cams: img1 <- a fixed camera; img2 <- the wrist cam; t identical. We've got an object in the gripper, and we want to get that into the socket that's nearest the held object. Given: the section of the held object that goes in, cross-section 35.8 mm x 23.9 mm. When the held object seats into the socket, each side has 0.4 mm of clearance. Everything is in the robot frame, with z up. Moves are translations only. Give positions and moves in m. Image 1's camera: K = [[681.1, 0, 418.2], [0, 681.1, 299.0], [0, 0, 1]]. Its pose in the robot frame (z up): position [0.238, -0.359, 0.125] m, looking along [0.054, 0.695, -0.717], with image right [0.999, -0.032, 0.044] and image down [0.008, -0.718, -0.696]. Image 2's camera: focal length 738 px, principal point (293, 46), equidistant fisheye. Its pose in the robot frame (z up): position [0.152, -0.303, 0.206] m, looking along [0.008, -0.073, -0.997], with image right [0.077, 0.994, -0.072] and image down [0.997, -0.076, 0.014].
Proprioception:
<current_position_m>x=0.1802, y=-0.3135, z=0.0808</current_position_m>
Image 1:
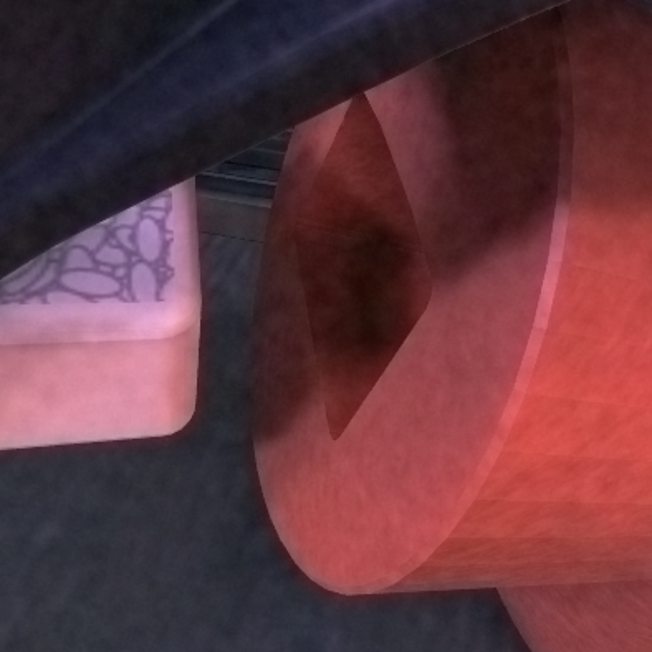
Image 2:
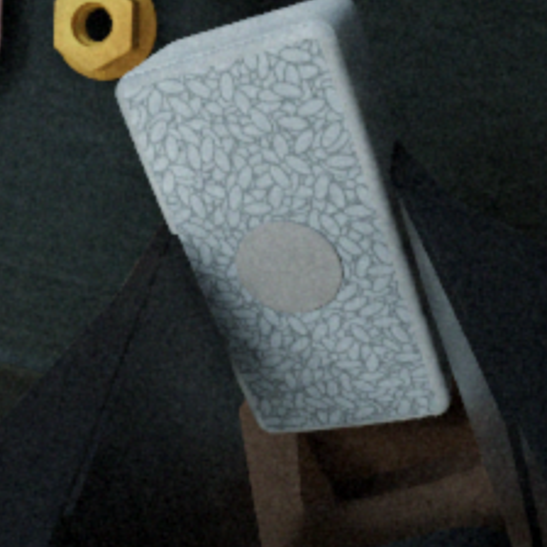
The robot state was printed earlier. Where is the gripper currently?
x=0.1802, y=-0.3135, z=0.0808

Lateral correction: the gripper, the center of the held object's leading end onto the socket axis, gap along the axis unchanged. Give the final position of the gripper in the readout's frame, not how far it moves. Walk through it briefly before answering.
Now at x=0.1802, y=-0.3135, z=0.0808
Move by x=0.0006, y=0.0005, z=0.0015
x: 0.1802 + 0.0006 = 0.1808
y: -0.3135 + 0.0005 = -0.3130
z: 0.0808 + 0.0015 = 0.0823
So: x=0.1808, y=-0.3130, z=0.0823

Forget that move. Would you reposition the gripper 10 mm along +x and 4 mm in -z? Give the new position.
x=0.1902, y=-0.3135, z=0.0768
